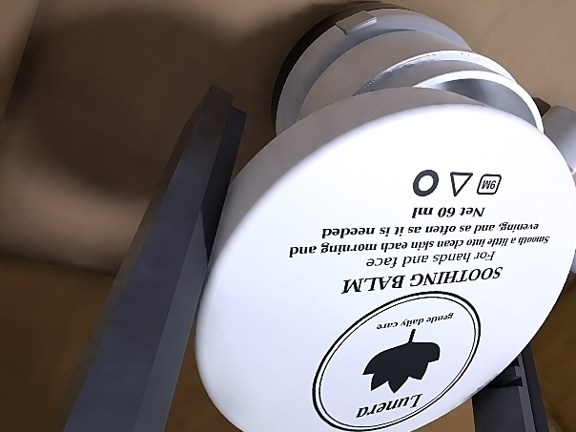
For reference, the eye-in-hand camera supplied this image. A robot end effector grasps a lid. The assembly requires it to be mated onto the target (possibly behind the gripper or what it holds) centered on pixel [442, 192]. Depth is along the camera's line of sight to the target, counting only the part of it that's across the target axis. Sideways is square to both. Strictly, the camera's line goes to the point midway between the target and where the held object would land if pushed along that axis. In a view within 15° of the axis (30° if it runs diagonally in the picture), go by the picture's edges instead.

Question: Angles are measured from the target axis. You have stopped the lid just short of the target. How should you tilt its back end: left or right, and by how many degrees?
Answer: Left, 6°
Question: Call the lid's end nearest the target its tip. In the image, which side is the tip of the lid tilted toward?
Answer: Left
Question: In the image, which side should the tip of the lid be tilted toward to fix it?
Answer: Right
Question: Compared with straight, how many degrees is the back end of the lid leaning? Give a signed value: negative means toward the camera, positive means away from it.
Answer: -5°
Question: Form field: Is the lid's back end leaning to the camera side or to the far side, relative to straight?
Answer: The back end leans 5° to the camera side.
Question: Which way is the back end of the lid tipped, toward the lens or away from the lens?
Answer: Toward the lens
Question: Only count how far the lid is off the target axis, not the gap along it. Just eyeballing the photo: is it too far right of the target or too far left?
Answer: It's too far left.
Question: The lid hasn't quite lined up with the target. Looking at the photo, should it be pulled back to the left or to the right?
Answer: It should be pulled back to the right.
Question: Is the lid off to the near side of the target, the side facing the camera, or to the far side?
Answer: near
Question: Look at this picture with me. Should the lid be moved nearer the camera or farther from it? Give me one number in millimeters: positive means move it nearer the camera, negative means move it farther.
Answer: -17.8 mm
